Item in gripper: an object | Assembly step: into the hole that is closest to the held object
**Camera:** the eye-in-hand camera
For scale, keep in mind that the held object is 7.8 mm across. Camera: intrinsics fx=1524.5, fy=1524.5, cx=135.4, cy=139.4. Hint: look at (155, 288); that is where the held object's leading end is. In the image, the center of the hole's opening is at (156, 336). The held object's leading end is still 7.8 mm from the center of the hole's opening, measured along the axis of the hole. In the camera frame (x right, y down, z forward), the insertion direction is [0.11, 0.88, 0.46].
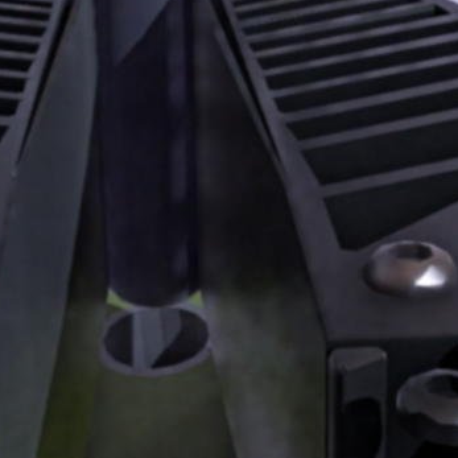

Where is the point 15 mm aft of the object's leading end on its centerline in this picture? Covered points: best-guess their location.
(150, 120)
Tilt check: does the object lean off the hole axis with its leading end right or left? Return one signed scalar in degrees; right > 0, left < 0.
-5
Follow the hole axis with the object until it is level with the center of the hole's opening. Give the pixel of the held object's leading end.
(165, 366)
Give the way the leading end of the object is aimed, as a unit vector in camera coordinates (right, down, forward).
[0.03, 0.91, 0.41]
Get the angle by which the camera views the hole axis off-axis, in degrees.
55
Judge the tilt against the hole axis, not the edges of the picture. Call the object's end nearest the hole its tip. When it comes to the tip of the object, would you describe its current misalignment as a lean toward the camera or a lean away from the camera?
Toward
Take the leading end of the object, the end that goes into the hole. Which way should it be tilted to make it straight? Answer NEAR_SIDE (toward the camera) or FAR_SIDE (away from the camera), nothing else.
FAR_SIDE
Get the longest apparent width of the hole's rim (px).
106
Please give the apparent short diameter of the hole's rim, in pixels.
61
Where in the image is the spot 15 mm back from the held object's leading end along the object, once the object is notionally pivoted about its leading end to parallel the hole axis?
(135, 125)
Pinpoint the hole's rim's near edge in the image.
(160, 368)
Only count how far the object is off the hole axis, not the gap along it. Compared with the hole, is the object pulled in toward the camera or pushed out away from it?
Pulled in
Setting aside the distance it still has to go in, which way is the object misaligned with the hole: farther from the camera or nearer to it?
Nearer
